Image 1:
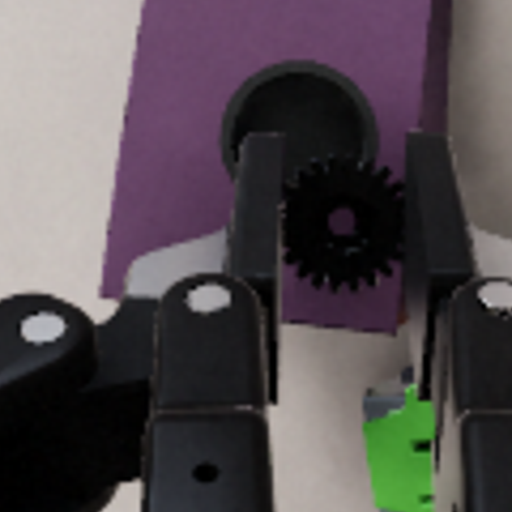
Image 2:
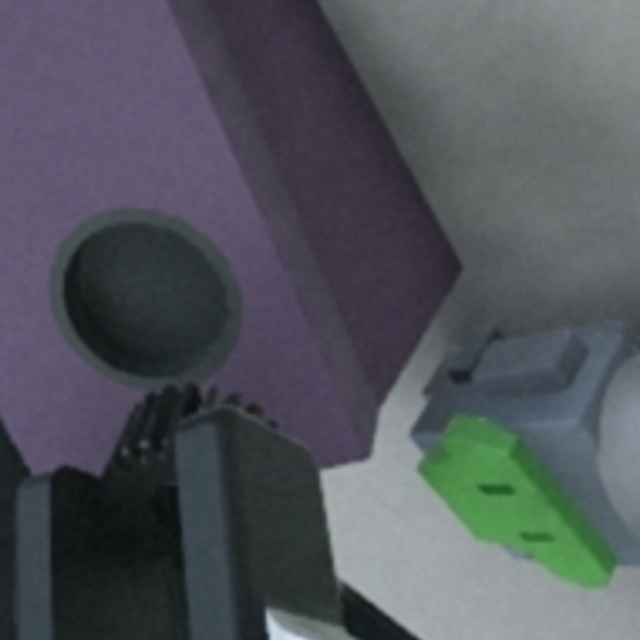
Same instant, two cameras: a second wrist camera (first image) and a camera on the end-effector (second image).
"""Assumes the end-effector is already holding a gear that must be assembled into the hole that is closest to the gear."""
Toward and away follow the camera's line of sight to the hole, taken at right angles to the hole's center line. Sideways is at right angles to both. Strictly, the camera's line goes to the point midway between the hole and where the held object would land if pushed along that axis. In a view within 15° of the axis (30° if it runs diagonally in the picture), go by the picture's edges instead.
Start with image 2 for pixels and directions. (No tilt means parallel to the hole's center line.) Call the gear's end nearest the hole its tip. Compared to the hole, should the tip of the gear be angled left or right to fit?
Right.

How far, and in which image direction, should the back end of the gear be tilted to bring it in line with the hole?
4° to the left

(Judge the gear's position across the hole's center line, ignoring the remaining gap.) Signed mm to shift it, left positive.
16.9 mm

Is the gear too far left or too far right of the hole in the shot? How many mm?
Right, 16.9 mm

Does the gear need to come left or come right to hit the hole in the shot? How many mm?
Left, 16.9 mm

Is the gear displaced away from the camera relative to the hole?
Yes

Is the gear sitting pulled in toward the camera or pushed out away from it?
Pushed out away from the camera, 3.8 mm.

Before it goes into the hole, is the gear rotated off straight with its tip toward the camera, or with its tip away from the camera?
It's rotated with its tip toward the camera.
